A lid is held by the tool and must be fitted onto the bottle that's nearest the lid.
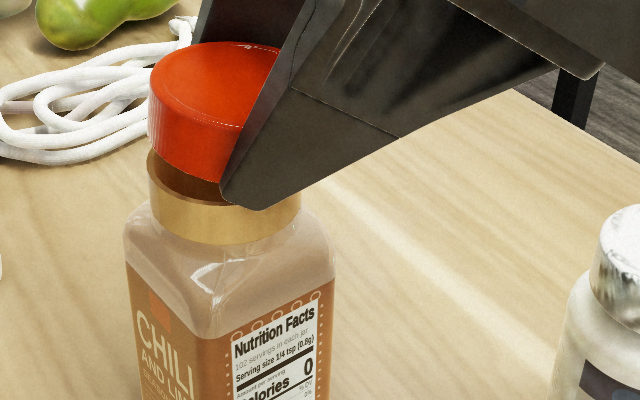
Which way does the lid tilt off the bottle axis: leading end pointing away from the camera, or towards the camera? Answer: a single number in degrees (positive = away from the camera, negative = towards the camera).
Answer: -1

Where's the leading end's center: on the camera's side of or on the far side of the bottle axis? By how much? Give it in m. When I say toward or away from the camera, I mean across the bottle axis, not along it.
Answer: 0.004 m to the far side

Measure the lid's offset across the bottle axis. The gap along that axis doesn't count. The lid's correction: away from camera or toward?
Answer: Toward the camera.

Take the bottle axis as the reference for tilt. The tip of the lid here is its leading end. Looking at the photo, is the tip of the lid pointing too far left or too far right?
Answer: It's pointing too far left.

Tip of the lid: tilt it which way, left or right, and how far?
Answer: 7° to the right
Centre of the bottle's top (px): x=223, y=159
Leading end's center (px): x=241, y=135
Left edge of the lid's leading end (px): x=146, y=129
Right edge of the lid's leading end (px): x=332, y=142
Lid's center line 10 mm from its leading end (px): x=245, y=98
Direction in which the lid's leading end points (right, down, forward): [-0.14, 0.82, 0.55]
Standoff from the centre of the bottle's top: 0.004 m
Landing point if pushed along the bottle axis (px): x=241, y=149
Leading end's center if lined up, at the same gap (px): x=222, y=146
